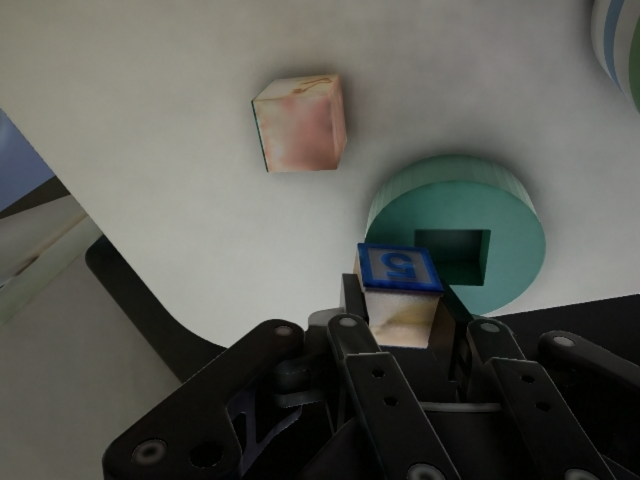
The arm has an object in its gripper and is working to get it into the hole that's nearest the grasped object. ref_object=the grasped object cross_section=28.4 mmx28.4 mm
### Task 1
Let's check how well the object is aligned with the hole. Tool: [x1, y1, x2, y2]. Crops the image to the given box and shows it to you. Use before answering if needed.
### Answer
[190, 50, 540, 400]
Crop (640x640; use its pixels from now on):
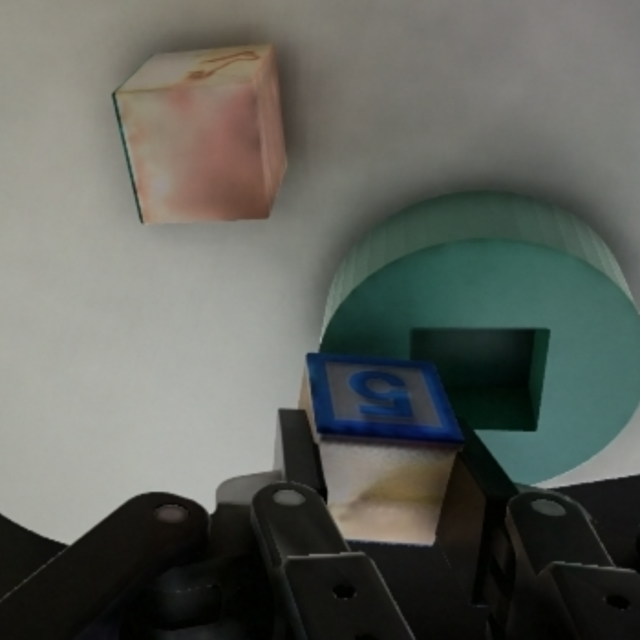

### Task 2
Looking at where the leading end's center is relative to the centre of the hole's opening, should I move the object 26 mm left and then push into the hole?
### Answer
Not yet. That move goes the wrong way. Swing the object's rear end 11° left and 3° to the far side, pivoting on its leading end. Roll it 12° counterclockwise, as seen from its rear end. Shift the object 26 mm right. Then push it straight in.

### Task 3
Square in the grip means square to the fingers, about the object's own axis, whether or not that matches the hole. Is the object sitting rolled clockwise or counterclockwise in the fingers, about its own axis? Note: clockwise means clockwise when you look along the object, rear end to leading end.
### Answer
Clockwise
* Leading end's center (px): (359, 408)
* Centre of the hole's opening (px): (475, 381)
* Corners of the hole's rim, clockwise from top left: (410, 327), (550, 328), (536, 431), (409, 427)
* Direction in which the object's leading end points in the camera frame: [0.01, -0.52, 0.86]
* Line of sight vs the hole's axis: 38°
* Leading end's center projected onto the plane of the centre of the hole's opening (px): (361, 380)
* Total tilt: 11°
